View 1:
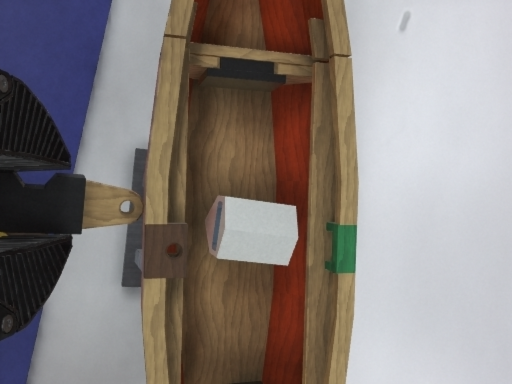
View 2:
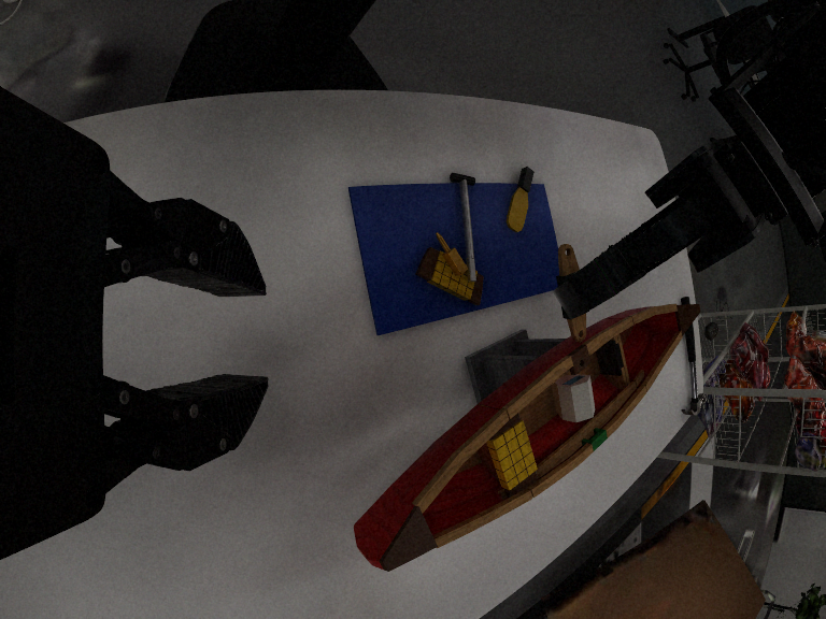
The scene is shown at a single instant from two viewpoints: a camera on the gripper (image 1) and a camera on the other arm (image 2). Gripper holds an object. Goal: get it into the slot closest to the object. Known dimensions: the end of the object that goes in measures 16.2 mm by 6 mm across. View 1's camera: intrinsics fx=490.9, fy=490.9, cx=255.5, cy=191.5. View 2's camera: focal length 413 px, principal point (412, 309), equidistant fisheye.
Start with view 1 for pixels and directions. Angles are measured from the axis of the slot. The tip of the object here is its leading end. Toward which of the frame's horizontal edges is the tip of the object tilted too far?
Toward the top edge
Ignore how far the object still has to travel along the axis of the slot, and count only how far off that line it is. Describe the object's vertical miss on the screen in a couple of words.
Too far up
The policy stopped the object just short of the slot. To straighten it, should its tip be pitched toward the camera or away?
Its tip should be pitched toward the camera.
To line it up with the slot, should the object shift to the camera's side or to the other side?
the other side
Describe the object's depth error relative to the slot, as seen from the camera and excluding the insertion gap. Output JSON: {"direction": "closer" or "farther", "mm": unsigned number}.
{"direction": "closer", "mm": 11.4}
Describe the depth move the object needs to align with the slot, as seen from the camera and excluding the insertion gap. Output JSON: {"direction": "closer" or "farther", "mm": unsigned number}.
{"direction": "farther", "mm": 11.4}
